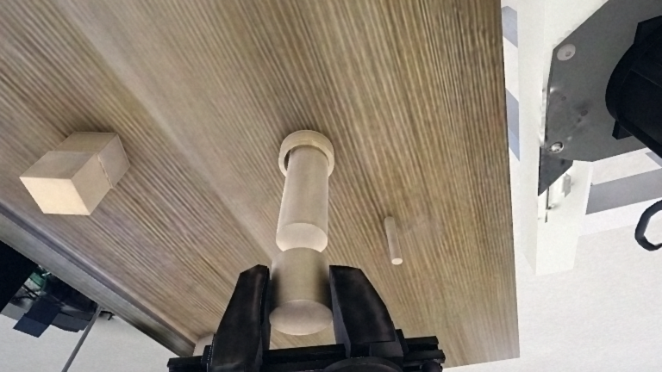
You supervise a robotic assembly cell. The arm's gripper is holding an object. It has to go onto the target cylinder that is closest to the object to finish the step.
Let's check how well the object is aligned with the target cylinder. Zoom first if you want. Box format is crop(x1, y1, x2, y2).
crop(220, 190, 390, 360)
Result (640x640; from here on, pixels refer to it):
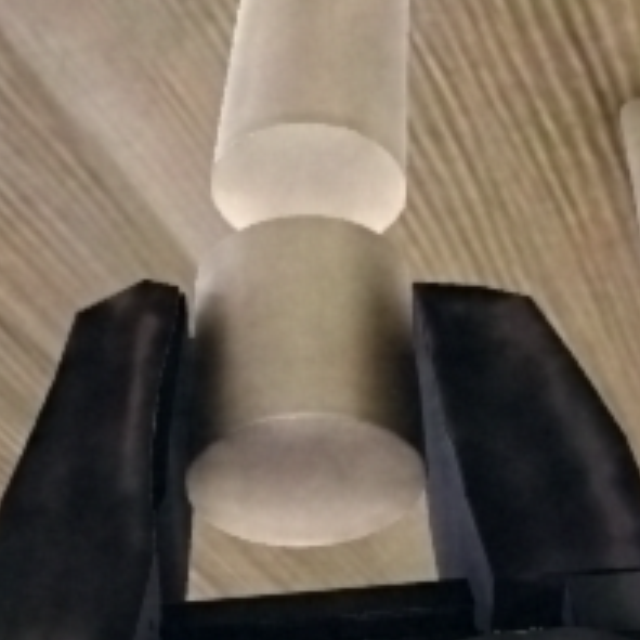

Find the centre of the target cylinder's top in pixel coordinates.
(309,190)

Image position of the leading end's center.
(303,285)

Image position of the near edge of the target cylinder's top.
(314,123)

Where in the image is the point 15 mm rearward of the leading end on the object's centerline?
(305,382)

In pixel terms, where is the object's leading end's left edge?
(194,286)

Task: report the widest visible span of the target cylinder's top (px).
197

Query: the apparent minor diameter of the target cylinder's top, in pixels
128

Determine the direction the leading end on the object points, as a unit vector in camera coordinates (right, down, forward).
[-0.09, -0.63, 0.77]

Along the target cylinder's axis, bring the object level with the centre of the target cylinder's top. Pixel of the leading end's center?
(311,183)

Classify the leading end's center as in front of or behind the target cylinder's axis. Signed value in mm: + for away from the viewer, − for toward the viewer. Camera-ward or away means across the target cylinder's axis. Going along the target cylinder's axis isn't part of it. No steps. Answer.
-2

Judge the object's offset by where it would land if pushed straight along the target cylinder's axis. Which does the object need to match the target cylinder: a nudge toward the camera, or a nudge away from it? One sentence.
It needs a nudge away from the camera.

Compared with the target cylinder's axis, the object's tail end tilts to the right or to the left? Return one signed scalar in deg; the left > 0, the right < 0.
-4.4

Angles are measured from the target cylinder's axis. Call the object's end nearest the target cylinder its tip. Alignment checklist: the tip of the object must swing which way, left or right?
right
